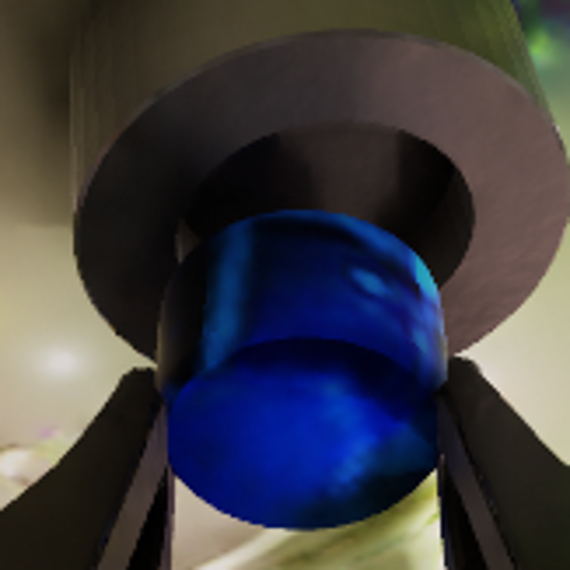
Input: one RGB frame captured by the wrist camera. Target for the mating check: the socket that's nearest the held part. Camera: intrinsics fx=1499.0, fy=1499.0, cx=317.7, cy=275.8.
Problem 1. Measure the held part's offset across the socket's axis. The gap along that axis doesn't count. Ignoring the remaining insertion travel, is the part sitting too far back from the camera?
Yes.
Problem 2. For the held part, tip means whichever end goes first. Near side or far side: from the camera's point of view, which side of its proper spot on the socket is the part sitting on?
Far side
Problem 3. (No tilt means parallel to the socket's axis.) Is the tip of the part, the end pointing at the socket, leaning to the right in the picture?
Yes
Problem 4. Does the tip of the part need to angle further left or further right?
Further left
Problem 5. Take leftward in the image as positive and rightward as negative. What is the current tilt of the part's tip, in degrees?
-5°
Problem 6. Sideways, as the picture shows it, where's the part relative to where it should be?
Too far left
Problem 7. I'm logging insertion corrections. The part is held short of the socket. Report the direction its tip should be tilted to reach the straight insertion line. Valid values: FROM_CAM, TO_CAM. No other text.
TO_CAM
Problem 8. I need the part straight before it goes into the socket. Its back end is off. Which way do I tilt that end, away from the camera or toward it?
Away from the camera.
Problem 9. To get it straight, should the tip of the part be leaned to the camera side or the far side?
Lean it 7° to the camera side.
